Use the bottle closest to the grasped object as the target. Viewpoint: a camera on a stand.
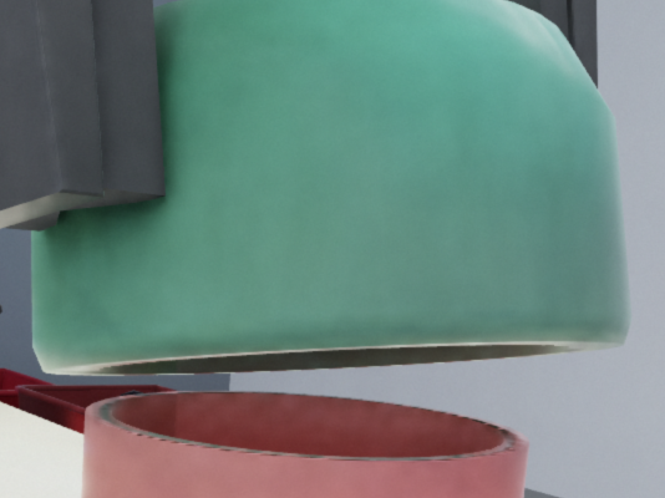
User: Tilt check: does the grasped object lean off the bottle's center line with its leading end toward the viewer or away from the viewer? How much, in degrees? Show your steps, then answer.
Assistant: If it were straight, the grasped object would be seen about 85° from end-on
It's seen about 92° from end-on
Its top leans 92 - 85 = 7° away from the viewer, so its leading end points toward the viewer
Answer: Toward, 7°

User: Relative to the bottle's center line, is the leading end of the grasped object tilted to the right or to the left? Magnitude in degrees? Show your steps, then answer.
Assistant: Leading end at (335, 360)
30 mm back along its center line: (323, 118)
If it were straight, that would be at (355, 112)
The difference has a component of 31.0 px to the left
At about 8.19 px/mm, that's 31.0 / 8.19 = 3.8 mm
Its top leans asin(3.8 / 30) = 7° that way, so its leading end points to the right
Answer: Right, 7°
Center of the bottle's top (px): (309, 420)
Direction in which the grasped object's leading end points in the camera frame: [0.05, 1.00, 0.04]
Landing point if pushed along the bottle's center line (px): (330, 423)
